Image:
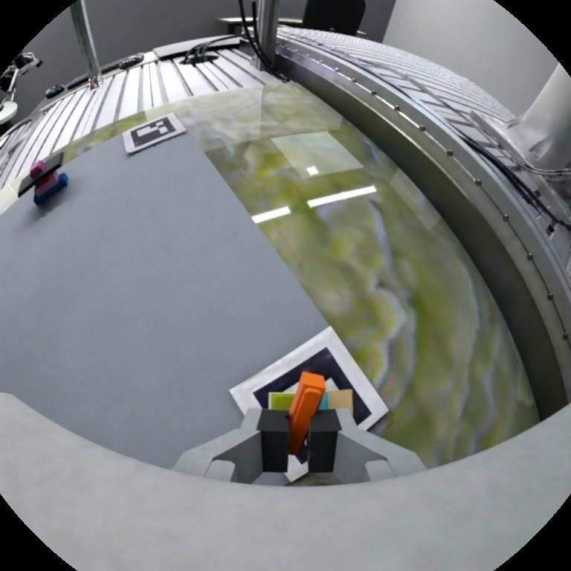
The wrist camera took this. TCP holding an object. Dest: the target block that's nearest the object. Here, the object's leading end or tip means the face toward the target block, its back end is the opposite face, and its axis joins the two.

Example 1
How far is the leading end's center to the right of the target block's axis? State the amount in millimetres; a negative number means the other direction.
2

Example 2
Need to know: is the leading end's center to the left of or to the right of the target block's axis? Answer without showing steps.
Right

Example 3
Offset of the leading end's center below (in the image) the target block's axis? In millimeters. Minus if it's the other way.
-2

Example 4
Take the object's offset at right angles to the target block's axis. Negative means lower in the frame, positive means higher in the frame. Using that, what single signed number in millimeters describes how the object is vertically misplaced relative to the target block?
+2 mm

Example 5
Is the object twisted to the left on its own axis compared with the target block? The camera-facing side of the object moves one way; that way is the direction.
No

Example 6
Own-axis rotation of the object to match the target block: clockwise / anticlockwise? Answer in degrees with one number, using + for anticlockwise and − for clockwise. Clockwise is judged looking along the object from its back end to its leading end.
14

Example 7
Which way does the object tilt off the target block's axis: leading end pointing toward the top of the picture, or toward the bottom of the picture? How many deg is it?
29° up

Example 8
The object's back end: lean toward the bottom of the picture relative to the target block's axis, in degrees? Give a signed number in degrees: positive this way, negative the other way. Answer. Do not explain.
29

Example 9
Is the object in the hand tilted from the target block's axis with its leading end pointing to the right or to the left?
Right

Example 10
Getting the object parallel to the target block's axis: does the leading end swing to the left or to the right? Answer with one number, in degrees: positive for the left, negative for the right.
8

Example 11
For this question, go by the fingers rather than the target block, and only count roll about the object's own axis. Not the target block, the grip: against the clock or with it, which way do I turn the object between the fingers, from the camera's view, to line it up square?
against
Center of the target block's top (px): (289, 410)
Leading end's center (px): (300, 408)
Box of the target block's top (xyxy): [273, 395, 305, 425]
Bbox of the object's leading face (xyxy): [280, 371, 323, 440]
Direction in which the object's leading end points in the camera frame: [0.04, -0.08, 1.00]
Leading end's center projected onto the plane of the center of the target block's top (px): (294, 406)
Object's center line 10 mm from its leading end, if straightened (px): (305, 411)
